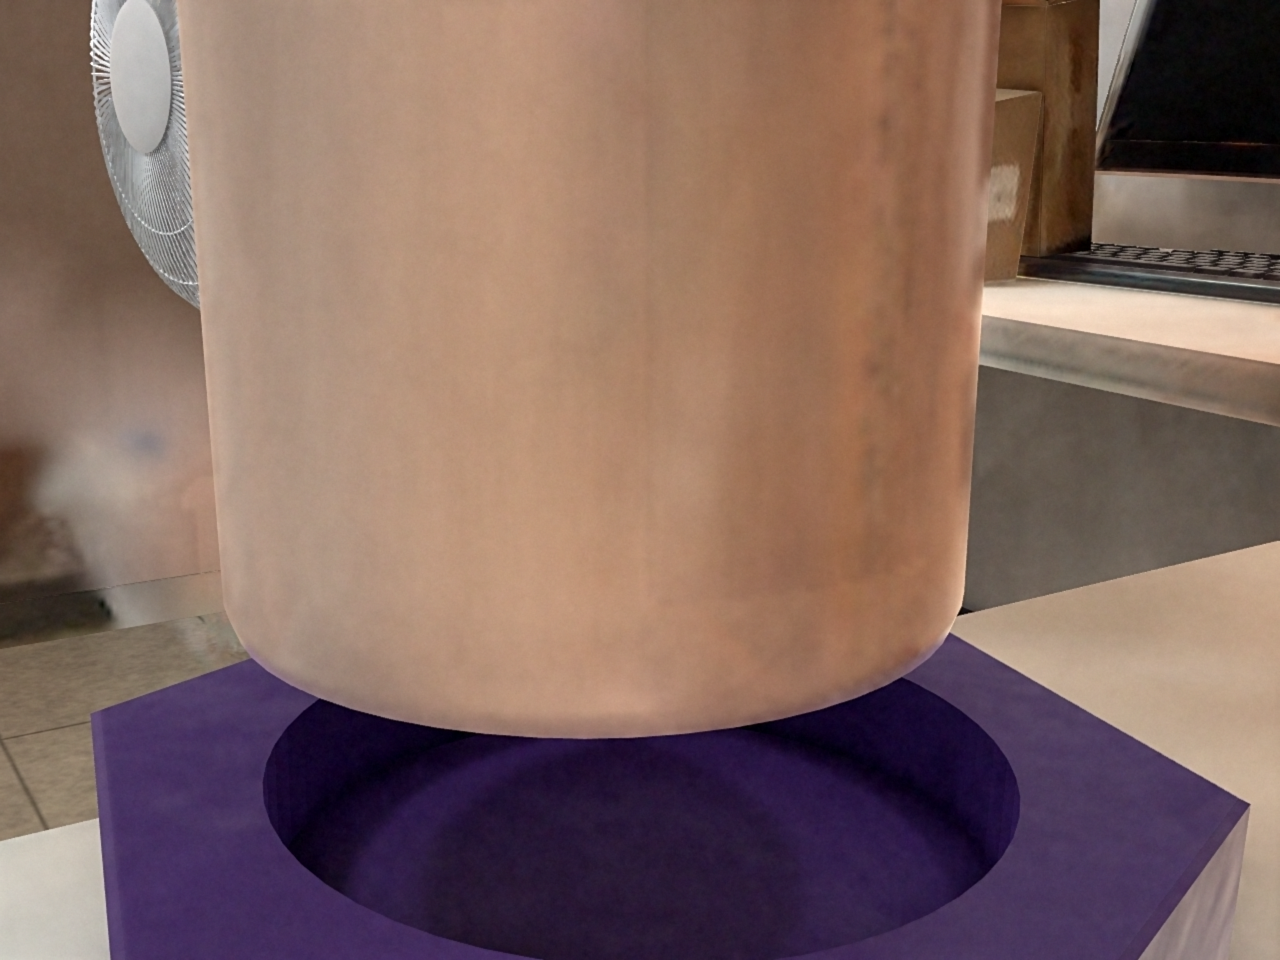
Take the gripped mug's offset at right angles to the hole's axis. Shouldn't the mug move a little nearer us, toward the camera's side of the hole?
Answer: Yes
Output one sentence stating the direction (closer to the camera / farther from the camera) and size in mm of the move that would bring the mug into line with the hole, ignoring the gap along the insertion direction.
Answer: Move it 3.0 mm closer to the camera.
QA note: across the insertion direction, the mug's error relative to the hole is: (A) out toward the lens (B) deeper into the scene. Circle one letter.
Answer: B
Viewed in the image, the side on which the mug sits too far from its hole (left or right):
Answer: Left
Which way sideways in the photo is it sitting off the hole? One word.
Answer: left
